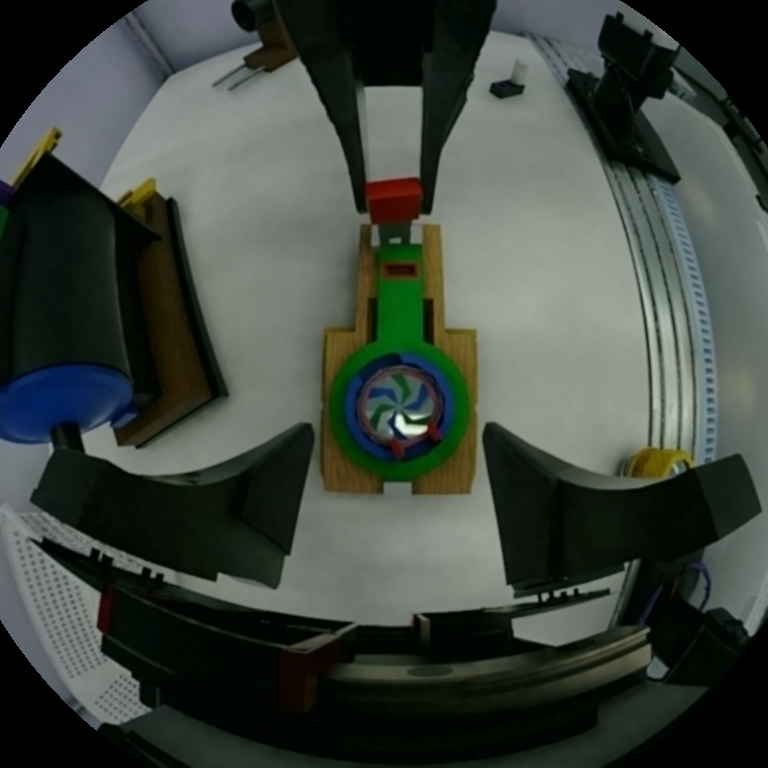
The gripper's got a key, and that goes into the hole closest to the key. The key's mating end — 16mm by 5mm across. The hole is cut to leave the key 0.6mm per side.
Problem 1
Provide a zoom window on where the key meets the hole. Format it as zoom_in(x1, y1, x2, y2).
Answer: zoom_in(330, 190, 470, 330)
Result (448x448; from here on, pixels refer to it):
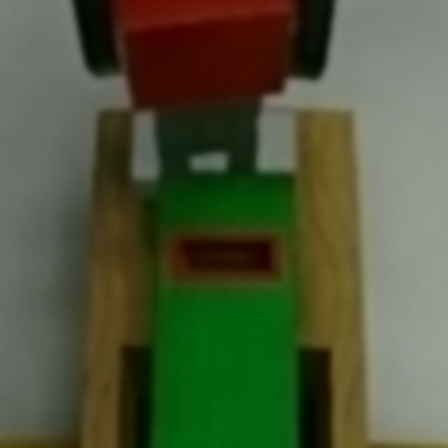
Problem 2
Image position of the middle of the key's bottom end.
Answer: (207, 176)
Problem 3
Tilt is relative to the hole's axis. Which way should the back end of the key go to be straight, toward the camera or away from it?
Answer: Away from the camera, by 3°.
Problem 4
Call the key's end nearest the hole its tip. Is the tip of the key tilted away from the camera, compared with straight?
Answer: Yes
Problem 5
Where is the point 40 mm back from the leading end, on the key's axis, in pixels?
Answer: (203, 43)
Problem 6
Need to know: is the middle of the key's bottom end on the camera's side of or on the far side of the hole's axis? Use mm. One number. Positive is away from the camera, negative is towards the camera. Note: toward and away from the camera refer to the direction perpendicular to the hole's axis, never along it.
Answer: 0.1
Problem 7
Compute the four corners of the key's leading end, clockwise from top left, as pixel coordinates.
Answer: (164, 173), (248, 163), (251, 180), (166, 191)
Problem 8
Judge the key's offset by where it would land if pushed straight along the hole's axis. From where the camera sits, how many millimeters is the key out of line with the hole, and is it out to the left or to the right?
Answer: 2.8 mm, to the left
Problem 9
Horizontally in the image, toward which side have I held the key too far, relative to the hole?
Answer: The left.
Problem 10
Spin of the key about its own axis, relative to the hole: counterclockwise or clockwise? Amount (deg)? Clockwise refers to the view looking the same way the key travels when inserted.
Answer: counterclockwise, 9°
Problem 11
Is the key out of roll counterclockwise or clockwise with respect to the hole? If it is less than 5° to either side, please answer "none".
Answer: counterclockwise
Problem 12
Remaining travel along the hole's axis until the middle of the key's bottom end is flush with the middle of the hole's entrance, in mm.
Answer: 32.3 mm
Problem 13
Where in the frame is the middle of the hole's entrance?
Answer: (225, 256)
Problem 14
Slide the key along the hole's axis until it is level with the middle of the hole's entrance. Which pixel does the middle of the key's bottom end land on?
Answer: (211, 256)
